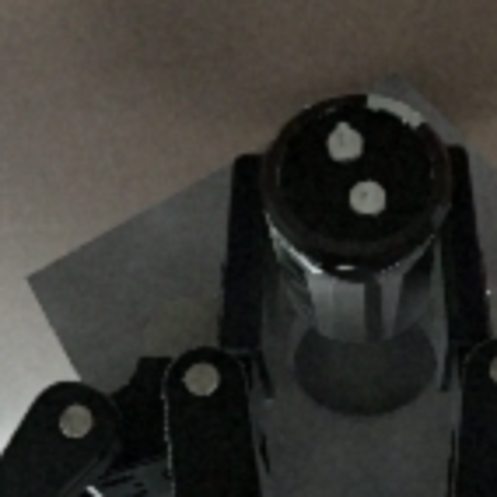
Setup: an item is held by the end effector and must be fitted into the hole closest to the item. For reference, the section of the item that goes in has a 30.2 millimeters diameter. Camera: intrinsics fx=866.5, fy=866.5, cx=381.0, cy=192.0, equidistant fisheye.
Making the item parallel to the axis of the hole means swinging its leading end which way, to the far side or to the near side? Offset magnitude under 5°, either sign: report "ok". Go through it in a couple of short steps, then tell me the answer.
Leading end at x=359, y=272
30 mm back along its center line: x=357, y=209
If it were straight, that would be at x=356, y=180
The difference has a component of 27.1 px to the near side
At about 4.72 px/mm, that's 27.1 / 4.72 = 5.7 mm
Its back end leans asin(5.7 / 30) = 11° that way, so its leading end points to the far side
Answer: near side

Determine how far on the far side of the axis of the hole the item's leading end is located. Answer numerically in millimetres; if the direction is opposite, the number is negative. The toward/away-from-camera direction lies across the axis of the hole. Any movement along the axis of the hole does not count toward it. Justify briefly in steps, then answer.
Leading end at x=359, y=272, hole at x=363, y=346
Gap along the axis ≈ 11.2 mm
Pushed straight in, it lands at x=361, y=299
Its miss has a component of 46.7 px to the far side
Scale that way ≈ 4.23 px/mm
Offset = 46.7 / 4.23 = 11.0 mm
Answer: 11.0

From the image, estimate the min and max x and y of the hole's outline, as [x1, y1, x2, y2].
[287, 281, 439, 416]

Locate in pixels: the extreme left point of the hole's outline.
x=287, y=349

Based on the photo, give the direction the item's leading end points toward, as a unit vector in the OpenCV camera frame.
[-0.01, 0.44, 0.90]

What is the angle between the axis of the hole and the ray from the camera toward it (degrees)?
27°
